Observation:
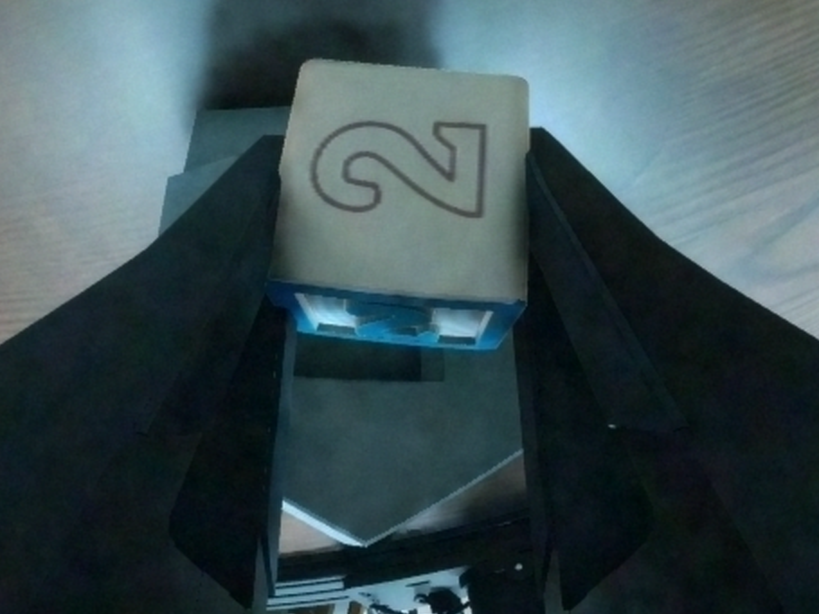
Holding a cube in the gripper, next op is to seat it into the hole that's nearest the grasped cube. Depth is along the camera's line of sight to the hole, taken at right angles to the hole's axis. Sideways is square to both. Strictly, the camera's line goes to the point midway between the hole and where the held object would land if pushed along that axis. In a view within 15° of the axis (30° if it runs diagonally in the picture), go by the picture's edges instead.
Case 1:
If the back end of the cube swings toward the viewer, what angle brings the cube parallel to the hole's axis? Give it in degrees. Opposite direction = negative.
-10
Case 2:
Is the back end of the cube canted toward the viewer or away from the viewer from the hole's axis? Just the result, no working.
Toward
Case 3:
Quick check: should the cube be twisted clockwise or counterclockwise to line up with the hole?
counterclockwise
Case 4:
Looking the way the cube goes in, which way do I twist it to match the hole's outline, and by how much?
Counterclockwise, 7°
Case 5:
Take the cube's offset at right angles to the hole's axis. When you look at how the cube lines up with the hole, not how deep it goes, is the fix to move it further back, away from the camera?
Yes
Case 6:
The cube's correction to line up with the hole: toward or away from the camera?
Away
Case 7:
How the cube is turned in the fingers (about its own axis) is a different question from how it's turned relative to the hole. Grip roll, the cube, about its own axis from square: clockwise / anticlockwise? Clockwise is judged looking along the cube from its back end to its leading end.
Clockwise
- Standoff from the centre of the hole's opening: 36 mm
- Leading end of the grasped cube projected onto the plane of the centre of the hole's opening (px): (360, 317)
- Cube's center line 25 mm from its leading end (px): (403, 187)
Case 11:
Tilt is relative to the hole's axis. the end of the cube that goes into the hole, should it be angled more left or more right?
left
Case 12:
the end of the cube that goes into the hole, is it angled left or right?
right
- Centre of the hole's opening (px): (364, 306)
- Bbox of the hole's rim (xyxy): [281, 229, 445, 381]
